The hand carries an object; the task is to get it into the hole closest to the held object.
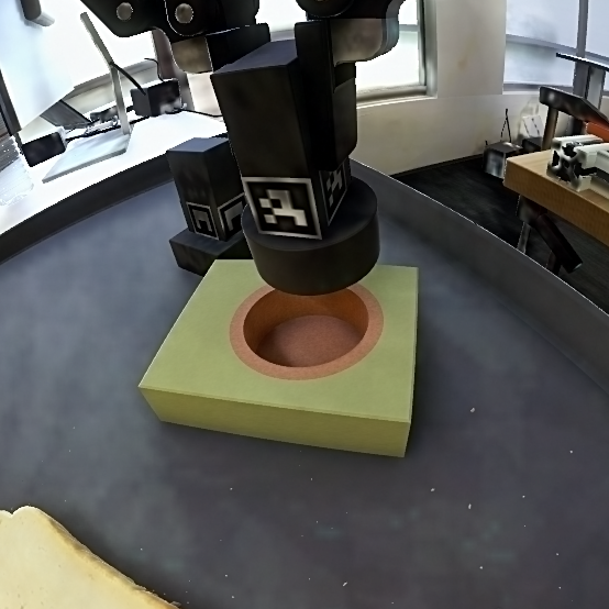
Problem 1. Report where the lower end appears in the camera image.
(317, 250)

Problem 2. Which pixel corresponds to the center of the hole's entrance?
(305, 319)

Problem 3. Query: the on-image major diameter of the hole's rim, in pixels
126

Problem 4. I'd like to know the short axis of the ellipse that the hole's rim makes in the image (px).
85

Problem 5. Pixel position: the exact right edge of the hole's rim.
(368, 311)

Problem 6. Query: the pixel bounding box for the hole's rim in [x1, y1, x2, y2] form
[243, 280, 368, 367]

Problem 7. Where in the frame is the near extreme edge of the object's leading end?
(324, 295)

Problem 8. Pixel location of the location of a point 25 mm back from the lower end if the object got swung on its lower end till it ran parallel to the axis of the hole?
(309, 182)

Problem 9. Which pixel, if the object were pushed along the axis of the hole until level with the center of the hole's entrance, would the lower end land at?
(322, 299)

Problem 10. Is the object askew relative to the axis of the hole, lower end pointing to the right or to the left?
right

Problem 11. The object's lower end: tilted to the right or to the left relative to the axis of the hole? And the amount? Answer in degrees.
4° right

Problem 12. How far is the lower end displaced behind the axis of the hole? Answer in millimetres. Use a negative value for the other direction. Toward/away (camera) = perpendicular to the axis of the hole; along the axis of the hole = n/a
10

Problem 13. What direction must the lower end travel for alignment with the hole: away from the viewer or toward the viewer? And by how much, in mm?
10 mm toward

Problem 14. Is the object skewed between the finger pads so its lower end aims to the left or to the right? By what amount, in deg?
1° right

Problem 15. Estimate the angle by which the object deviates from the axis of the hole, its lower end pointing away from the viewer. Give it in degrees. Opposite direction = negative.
8

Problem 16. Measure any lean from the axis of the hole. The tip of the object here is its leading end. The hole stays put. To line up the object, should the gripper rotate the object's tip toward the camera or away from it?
Rotate the tip 8° toward the camera.
